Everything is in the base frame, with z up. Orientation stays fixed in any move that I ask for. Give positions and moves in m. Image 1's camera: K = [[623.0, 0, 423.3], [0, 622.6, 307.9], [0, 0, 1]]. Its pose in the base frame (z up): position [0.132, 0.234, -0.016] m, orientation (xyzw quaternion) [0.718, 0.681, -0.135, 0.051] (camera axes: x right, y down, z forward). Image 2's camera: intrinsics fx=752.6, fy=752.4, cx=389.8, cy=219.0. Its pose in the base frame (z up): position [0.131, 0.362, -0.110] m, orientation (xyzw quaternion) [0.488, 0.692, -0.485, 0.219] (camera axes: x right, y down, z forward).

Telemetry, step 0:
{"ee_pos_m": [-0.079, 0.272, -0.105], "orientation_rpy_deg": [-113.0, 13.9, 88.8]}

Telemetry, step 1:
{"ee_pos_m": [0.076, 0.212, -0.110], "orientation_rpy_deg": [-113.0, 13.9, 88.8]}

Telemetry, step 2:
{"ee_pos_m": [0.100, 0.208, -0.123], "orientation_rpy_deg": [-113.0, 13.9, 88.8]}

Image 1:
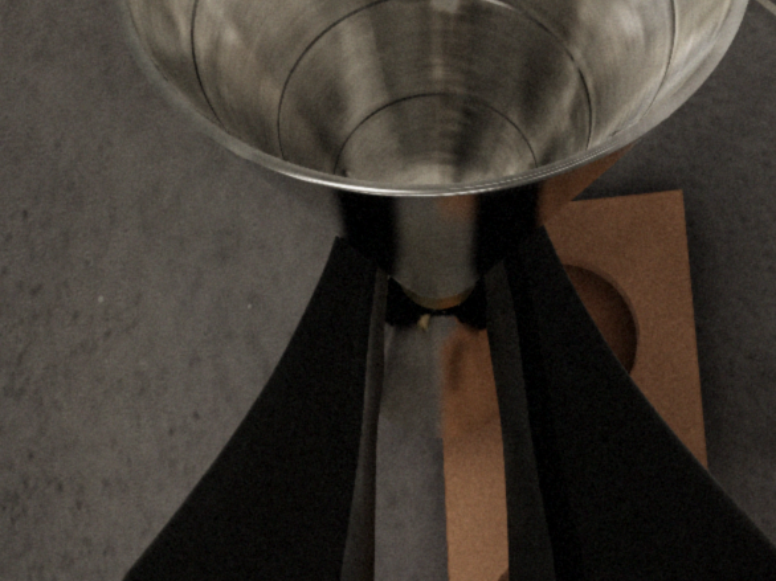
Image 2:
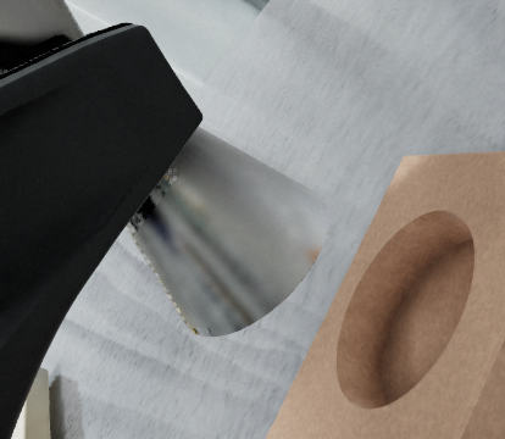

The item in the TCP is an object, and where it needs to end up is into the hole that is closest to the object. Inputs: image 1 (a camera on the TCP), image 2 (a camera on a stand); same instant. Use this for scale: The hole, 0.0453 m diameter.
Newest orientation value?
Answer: [-113.0, 13.9, 88.8]

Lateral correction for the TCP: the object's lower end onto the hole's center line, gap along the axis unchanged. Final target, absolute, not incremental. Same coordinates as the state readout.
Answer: [0.096, 0.234, -0.123]

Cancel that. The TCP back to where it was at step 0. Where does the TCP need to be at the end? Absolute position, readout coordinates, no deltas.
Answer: [-0.079, 0.272, -0.105]
